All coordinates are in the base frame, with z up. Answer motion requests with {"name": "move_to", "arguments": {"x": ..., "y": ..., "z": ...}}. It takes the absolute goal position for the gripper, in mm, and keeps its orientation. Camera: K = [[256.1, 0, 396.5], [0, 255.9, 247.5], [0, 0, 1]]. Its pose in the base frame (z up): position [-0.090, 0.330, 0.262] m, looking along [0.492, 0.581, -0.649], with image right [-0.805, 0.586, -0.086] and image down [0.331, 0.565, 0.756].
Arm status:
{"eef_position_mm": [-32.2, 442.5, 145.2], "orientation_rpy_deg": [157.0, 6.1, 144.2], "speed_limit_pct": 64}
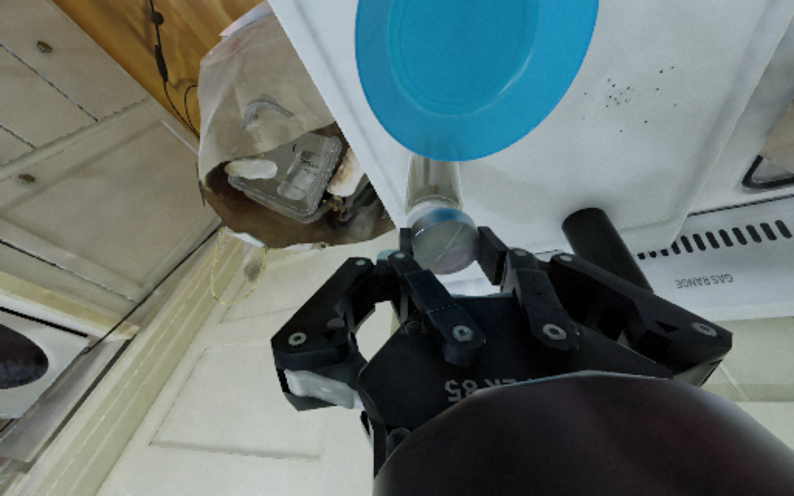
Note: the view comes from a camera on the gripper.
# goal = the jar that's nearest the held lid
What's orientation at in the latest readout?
[157.0, 6.1, 144.2]
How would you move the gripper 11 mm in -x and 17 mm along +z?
{"name": "move_to", "arguments": {"x": -43.2, "y": 442.5, "z": 162.2}}
